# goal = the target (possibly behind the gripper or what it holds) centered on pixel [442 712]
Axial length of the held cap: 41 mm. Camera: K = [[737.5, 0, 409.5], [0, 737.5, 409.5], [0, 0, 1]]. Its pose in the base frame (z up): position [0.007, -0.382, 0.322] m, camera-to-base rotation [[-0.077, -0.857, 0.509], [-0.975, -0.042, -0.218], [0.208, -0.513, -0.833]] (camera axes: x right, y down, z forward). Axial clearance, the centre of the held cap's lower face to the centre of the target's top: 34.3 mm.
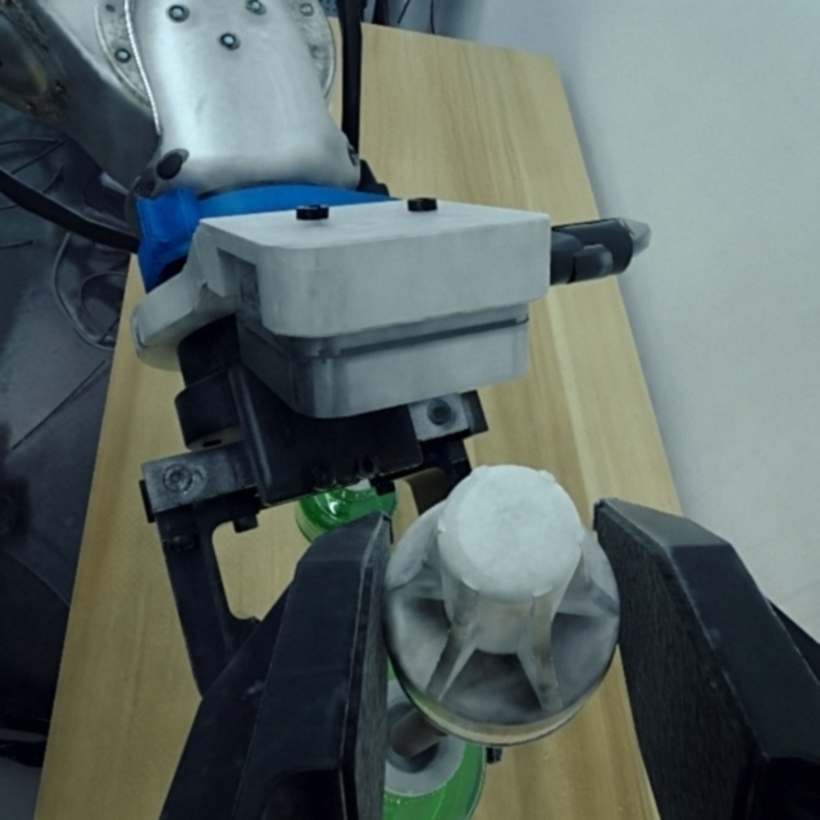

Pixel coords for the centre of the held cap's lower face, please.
(494, 629)

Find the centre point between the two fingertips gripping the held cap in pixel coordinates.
(486, 538)

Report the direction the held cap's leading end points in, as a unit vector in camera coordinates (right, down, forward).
[0.07, 0.47, 0.88]

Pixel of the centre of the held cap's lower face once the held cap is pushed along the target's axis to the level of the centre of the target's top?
(432, 683)

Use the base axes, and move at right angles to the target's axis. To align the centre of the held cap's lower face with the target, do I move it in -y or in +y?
-y

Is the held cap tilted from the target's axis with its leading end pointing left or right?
right

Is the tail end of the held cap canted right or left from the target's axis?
left

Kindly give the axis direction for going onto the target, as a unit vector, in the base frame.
[0.00, 0.00, -1.00]

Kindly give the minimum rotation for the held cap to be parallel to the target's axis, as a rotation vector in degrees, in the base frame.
[16, 2, 0]

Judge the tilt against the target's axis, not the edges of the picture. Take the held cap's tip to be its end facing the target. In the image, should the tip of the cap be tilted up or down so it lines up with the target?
down

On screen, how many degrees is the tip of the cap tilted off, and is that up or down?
4°, up

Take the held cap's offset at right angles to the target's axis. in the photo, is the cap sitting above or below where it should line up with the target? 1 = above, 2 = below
1

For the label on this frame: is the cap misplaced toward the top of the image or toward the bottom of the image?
Top
